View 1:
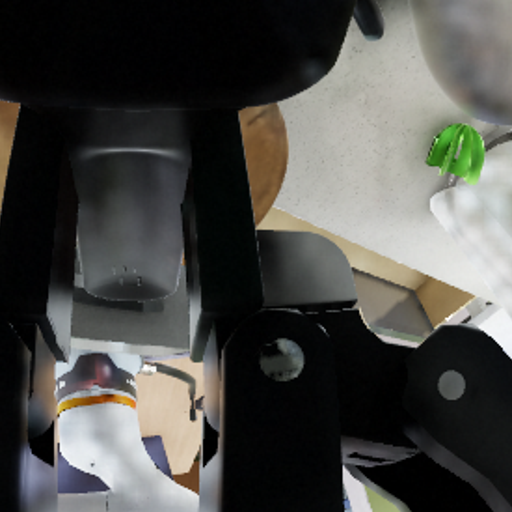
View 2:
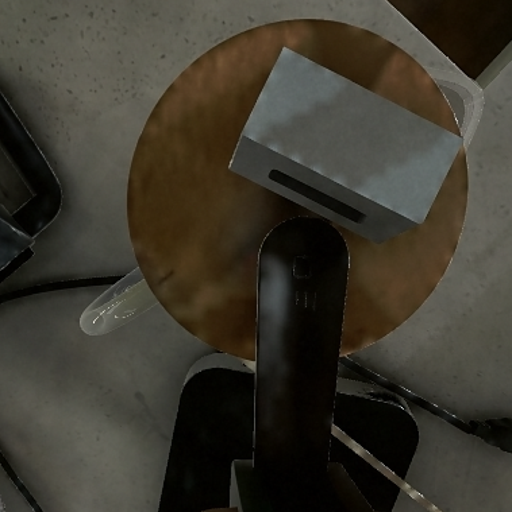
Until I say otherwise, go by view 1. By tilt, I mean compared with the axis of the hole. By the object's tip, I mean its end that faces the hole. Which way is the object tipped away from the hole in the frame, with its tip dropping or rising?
dropping

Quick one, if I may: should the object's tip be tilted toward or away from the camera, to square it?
Toward

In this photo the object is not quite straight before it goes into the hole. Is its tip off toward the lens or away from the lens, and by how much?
Away from the lens, 19°

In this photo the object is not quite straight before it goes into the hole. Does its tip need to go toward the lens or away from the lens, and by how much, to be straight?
Toward the lens, 19°

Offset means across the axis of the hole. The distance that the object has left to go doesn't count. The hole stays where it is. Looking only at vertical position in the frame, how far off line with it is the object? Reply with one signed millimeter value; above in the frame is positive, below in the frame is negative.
-1.5 mm
